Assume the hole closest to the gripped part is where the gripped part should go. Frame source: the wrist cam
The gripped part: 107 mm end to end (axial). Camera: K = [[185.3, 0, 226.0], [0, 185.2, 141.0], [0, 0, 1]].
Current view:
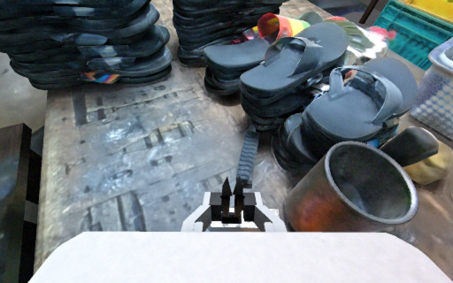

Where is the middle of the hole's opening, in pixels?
(231, 217)

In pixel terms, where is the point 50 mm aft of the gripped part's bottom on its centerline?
(232, 201)

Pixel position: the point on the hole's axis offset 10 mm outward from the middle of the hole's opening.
(232, 215)

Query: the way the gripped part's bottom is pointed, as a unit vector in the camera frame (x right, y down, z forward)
[0.01, 0.58, 0.82]

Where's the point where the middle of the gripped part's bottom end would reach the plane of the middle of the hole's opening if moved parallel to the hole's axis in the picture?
(231, 215)

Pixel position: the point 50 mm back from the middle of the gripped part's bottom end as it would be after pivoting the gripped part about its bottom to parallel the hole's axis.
(236, 201)

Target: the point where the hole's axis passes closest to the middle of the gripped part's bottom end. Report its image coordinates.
(231, 217)

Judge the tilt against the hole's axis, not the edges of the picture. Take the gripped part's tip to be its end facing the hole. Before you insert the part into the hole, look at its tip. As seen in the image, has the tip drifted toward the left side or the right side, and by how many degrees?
The right side, 4.9 degrees

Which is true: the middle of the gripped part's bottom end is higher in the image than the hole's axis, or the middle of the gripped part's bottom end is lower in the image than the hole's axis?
Higher

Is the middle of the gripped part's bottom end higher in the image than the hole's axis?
Yes
